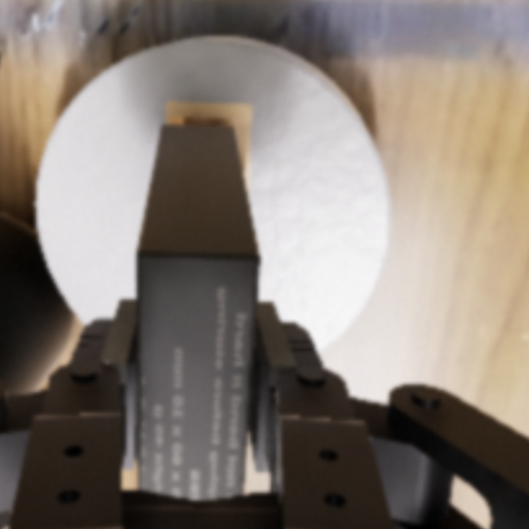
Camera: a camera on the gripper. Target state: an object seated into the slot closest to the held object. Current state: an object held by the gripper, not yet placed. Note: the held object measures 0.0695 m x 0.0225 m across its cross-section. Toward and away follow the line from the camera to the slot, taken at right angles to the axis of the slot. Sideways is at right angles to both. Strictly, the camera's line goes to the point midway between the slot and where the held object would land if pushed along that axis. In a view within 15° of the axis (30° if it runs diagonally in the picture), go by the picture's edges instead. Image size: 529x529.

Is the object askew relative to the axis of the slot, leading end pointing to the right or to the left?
left
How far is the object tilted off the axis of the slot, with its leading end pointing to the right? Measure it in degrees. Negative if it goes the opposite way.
-11
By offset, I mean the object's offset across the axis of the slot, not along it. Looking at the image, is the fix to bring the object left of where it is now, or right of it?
The fix is to bring it right.
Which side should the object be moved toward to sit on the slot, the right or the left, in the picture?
right
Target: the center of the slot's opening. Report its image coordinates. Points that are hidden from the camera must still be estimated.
(206, 225)
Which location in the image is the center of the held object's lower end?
(194, 229)
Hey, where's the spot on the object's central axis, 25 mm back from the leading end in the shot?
(194, 263)
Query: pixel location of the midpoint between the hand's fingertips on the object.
(196, 350)
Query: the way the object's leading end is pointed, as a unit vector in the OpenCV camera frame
[-0.01, -0.38, 0.93]
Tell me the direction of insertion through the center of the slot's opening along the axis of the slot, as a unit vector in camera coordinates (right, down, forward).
[0.15, -0.29, 0.95]
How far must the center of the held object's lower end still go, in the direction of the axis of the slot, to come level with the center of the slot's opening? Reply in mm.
Unclear at this size: roughly 0 to 15 mm. A closer look would settle it.
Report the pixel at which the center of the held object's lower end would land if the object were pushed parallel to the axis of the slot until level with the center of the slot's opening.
(197, 224)
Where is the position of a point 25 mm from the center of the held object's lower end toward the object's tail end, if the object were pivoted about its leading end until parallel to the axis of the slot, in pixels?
(180, 255)
